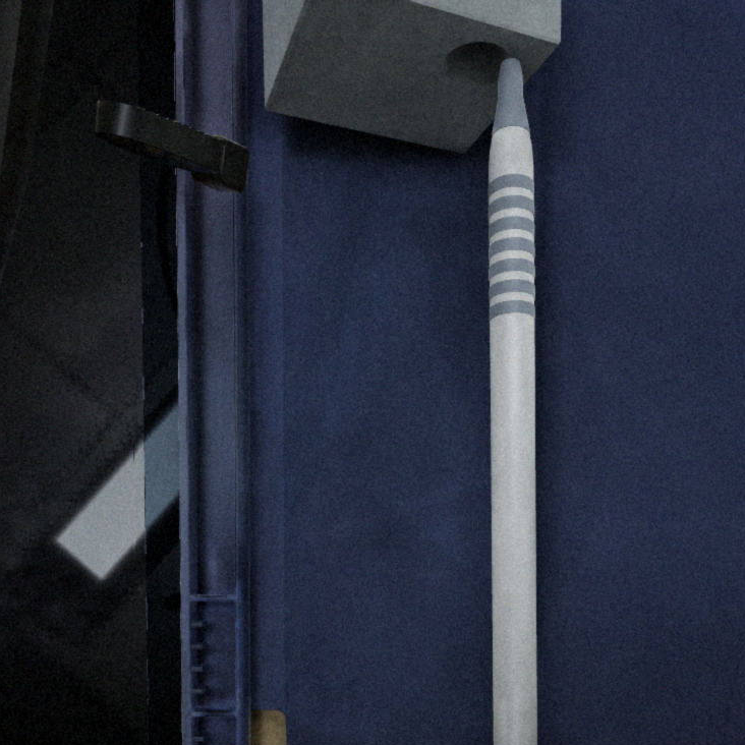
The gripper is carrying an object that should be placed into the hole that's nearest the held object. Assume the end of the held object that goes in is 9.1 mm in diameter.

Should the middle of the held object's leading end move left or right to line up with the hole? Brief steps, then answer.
Leading end at [510, 61], hole at [476, 65]
Gap along the axis ≈ 2.0 mm
Pushed straight in, it lands at [510, 51]
Its miss has a component of 33.6 px right
Scale that way ≈ 5.03 px/mm
Offset = 33.6 / 5.03 = 6.7 mm
So: Left
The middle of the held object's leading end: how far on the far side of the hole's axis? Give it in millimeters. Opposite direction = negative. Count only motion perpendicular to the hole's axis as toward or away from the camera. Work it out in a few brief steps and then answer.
Leading end at [510, 61], hole at [476, 65]
Gap along the axis ≈ 2.0 mm
Pushed straight in, it lands at [510, 51]
Its miss has a component of 11.3 px towards the camera
Scale that way ≈ 3.31 px/mm
Offset = 11.3 / 3.31 = 3.4 mm
So: -3.4
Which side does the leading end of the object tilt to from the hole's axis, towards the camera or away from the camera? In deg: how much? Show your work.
If it were straight, the object would be seen about 58° from end-on
It's seen about 56° from end-on
Its back end leans 58 - 56 = 2° towards the camera, so its leading end points away from the camera
So: 2° away
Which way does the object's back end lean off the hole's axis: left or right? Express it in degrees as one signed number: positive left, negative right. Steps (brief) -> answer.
Leading end at [510, 61]
50 mm back along its center line: [512, 318]
If it were straight, that would be at [509, 321]
The difference has a component of 2.6 px right
At about 5.0 px/mm, that's 2.6 / 5.0 = 0.5 mm
Its back end leans asin(0.5 / 50) = 1° that way, so its leading end points left
So: -1
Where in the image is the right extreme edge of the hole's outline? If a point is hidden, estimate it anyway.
[510, 62]
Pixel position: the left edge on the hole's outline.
[442, 67]
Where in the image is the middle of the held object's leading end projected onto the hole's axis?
[476, 75]
